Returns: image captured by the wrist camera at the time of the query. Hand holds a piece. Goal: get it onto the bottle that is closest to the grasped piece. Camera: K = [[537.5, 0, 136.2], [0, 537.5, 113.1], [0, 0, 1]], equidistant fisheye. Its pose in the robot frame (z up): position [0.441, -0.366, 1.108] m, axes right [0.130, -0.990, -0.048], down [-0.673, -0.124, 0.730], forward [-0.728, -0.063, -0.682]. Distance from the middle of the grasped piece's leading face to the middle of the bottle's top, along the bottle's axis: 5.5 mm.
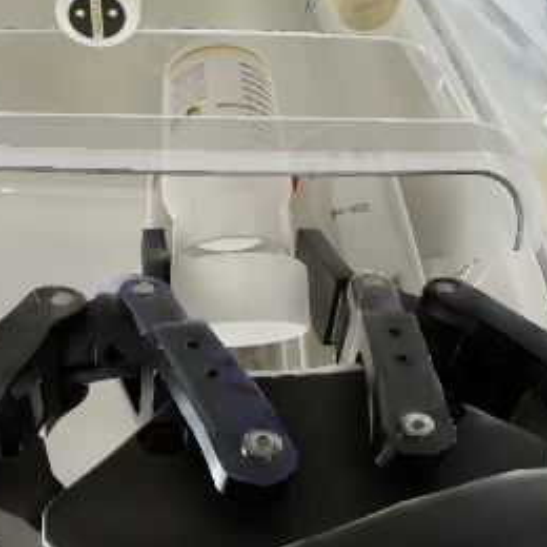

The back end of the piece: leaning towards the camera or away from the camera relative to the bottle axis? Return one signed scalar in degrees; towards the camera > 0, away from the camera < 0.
-10
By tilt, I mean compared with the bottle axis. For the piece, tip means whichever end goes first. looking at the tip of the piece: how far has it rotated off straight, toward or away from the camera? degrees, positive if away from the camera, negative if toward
-10°
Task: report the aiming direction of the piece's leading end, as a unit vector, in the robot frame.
[0.16, 0.04, -0.99]
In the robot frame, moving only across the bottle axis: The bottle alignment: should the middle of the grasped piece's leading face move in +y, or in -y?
-y
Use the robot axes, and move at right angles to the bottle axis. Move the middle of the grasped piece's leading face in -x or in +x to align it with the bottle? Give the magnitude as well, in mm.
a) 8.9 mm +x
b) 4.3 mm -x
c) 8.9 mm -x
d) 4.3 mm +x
b
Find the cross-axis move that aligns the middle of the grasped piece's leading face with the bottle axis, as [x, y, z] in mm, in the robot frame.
[-4.3, -1.2, 0.0]
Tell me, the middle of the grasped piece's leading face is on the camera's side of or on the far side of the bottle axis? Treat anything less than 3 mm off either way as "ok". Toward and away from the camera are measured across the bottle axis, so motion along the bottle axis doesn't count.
Camera's side
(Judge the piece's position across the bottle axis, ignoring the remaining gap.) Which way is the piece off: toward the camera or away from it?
Toward the camera, 4.4 mm.
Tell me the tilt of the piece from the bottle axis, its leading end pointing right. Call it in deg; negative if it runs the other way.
1
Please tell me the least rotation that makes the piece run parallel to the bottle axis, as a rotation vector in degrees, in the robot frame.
[-2, 9, 0]
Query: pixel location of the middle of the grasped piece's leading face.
(233, 275)
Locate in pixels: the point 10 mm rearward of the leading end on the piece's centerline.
(234, 307)
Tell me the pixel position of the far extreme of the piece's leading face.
(234, 293)
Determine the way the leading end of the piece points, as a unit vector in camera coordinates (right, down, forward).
[0.03, -0.83, 0.55]
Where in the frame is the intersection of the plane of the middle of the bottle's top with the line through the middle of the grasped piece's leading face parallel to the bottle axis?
(232, 259)
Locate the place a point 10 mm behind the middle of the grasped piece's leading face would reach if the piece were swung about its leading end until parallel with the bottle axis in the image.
(234, 306)
